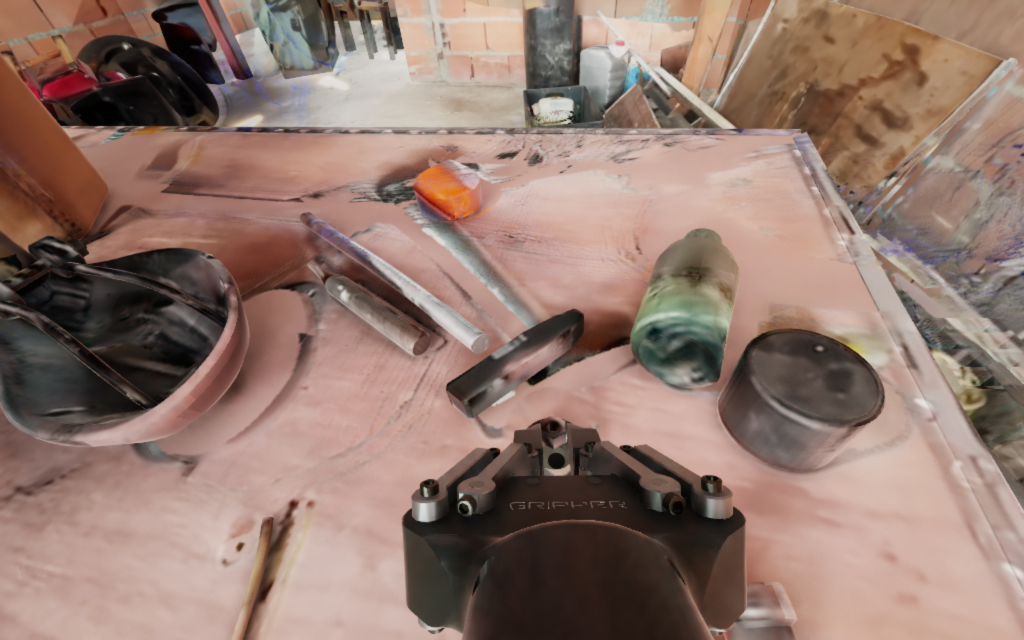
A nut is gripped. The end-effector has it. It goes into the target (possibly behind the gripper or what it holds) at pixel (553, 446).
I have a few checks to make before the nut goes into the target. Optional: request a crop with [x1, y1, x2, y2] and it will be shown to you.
[510, 380, 610, 480]
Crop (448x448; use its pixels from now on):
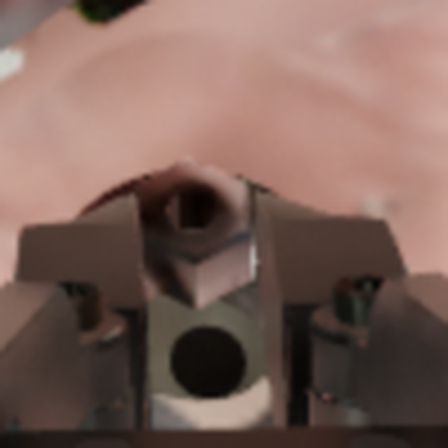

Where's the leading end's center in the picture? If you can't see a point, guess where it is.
(192, 258)

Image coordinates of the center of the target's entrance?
(195, 299)

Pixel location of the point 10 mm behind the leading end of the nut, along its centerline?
(191, 205)

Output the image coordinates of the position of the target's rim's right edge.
(299, 306)

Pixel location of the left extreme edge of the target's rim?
(92, 292)

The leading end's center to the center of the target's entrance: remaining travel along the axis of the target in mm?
3.6 mm

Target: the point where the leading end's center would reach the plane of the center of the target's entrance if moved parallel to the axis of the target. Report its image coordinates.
(191, 272)

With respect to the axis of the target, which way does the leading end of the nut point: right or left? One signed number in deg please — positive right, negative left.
2

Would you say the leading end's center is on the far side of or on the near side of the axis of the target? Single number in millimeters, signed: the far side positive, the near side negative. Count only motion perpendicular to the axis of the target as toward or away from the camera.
3.6

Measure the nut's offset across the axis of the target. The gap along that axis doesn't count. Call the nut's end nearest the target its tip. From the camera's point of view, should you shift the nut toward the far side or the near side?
The near side

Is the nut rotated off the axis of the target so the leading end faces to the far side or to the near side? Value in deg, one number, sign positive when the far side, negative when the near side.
-9

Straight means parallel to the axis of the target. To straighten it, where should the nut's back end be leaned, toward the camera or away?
It should be leaned toward the camera.
